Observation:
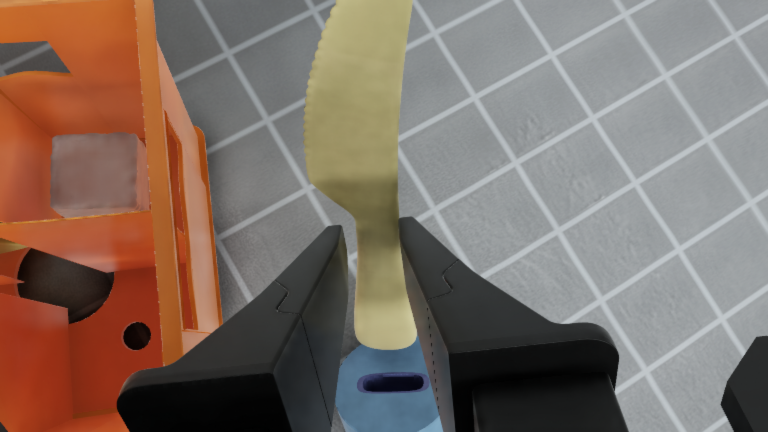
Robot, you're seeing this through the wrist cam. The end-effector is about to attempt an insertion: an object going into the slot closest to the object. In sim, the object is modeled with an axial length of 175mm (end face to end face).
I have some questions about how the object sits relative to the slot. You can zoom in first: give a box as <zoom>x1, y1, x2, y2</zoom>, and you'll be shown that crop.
<zoom>200, 112, 520, 432</zoom>
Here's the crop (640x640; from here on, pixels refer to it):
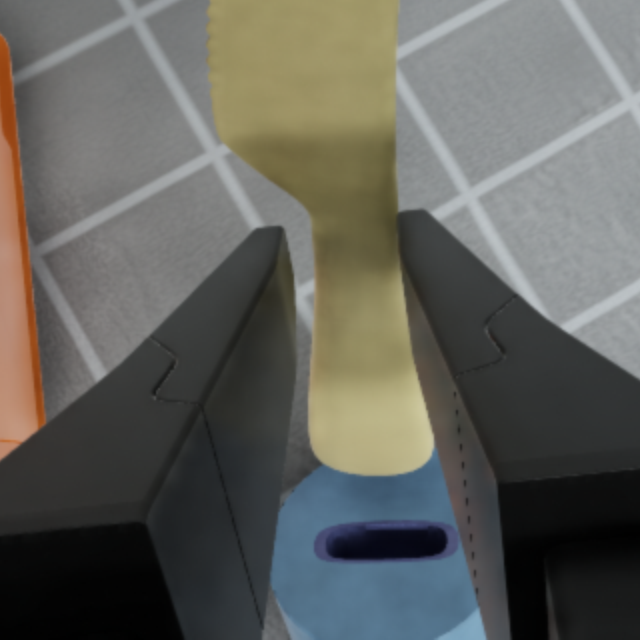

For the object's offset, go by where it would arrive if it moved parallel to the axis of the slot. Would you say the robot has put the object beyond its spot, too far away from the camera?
Yes

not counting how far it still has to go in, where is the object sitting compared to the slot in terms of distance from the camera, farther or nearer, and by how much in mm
farther, 7.0 mm

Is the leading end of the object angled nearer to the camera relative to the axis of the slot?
No
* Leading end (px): x=374, y=468
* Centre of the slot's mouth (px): x=386, y=541
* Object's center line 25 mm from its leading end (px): x=369, y=414
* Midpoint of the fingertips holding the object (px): x=353, y=236
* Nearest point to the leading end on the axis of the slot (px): x=375, y=500
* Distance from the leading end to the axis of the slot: 7.2 mm
